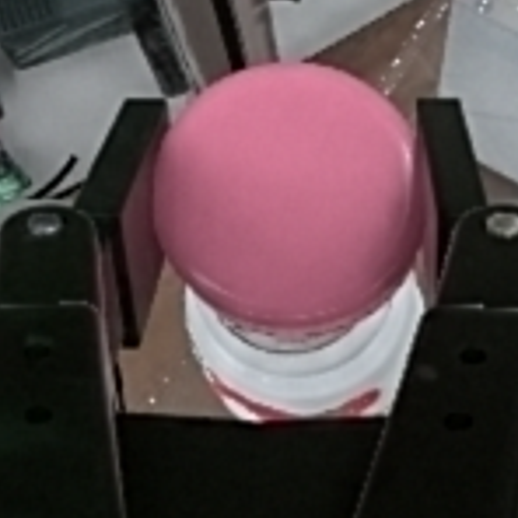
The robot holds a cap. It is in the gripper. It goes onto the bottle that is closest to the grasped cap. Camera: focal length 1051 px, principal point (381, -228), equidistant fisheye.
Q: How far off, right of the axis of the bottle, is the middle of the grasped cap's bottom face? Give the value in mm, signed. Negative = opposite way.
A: 5

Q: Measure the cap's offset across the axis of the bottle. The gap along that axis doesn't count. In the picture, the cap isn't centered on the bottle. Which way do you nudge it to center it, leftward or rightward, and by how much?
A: Leftward, 5 mm
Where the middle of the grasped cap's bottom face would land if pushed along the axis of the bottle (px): (309, 266)

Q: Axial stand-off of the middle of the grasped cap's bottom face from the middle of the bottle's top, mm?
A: Hard to tell from nearly end-on: roughly 35 to 57 mm. A look from the side would settle it.
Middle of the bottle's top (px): (284, 257)

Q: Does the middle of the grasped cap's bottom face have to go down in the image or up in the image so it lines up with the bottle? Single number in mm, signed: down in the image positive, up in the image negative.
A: -2
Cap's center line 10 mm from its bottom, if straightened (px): (290, 194)
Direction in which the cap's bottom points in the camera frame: [-0.02, 0.59, 0.81]
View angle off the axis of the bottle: 12.8°
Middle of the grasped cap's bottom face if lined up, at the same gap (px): (263, 201)
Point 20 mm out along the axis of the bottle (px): (275, 234)
